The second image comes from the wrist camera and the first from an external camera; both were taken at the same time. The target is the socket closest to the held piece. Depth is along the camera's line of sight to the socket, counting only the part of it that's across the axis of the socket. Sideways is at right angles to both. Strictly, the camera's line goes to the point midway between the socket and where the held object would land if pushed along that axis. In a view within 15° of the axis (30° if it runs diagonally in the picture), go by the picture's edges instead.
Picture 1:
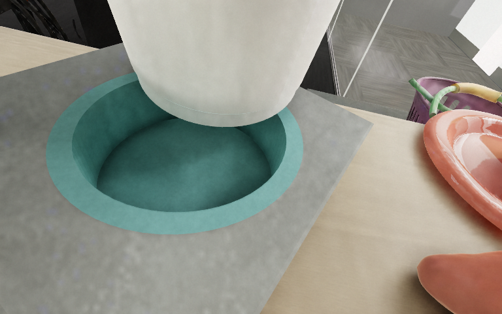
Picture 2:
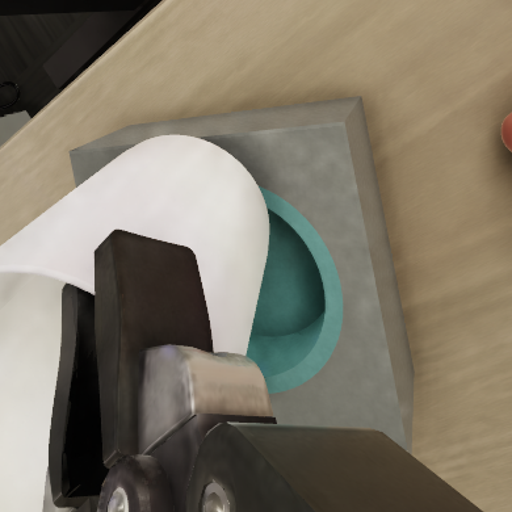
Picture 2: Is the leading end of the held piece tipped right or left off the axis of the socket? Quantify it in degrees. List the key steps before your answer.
Leading end at (184, 217)
10 mm back along its center line: (174, 232)
If it were straight, that would be at (171, 229)
The difference has a component of 4.9 px right
At about 2.92 px/mm, that's 4.9 / 2.92 = 1.7 mm
Its back end leans asin(1.7 / 10) = 10° that way, so its leading end points left
Answer: left, 10°
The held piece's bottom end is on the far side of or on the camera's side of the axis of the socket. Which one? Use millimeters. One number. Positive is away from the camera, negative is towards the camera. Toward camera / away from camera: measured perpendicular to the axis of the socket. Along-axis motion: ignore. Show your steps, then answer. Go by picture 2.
Picture 2: leading end at (184, 217), socket at (233, 286)
Picture 1: leading end at (221, 67), socket at (189, 125)
Let g be the gap along the axis, d the offset away from picture 2's camera, and s the offset to the right in picture 2
s ≈ -29.3 mm
In picture 2 it looks -7.3 mm out along the axis: 0.6 g + 0.8 d + 0.09 s = -7.3
In picture 1 it looks 13.6 mm across the axis (right is positive): -1.0 d - 0.09 s = 13.6
Solving: g = 6.8 mm, d = -11.0 mm
Answer: -11.0
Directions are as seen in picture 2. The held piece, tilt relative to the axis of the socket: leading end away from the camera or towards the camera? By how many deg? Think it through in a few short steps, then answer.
Leading end at (184, 217)
10 mm back along its center line: (174, 232)
If it were straight, that would be at (171, 229)
The difference has a component of 0.4 px away from the camera
At about 2.42 px/mm, that's 0.4 / 2.42 = 0.2 mm
Its back end leans asin(0.2 / 10) = 1° that way, so its leading end points towards the camera
Answer: towards, 1°
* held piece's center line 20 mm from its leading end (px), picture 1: (224, 19)
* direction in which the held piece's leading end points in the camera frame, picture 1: [-0.15, 0.54, 0.83]
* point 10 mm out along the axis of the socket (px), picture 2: (223, 301)
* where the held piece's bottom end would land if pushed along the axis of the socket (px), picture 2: (192, 210)
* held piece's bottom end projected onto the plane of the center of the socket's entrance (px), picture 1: (220, 82)
